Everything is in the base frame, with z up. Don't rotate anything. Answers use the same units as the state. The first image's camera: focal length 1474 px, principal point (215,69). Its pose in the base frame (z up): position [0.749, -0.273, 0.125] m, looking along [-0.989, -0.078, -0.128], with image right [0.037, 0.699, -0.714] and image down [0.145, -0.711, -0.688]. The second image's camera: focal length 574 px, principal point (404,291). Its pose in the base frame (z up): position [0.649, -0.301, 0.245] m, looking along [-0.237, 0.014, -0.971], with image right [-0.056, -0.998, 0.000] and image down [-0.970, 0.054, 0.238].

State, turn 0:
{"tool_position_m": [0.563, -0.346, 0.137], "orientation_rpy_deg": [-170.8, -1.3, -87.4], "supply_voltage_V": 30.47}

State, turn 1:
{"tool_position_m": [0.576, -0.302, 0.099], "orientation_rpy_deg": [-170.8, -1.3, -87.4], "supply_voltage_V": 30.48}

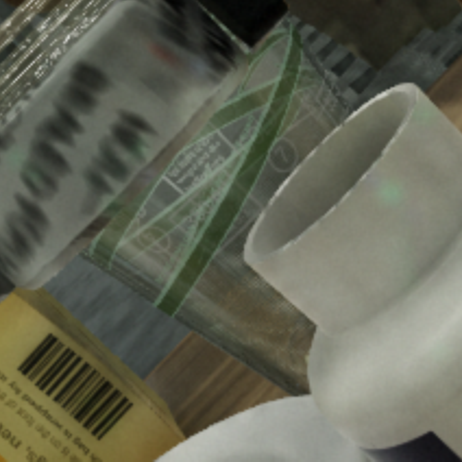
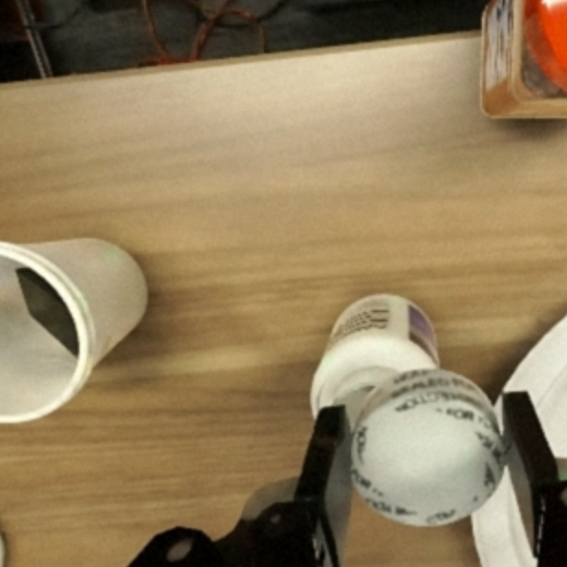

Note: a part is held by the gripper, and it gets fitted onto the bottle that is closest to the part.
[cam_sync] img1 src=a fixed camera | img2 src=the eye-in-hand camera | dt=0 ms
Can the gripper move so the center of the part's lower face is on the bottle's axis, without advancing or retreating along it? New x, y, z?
[0.568, -0.286, 0.099]
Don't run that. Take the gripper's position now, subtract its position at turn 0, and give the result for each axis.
[0.013, 0.044, -0.038]
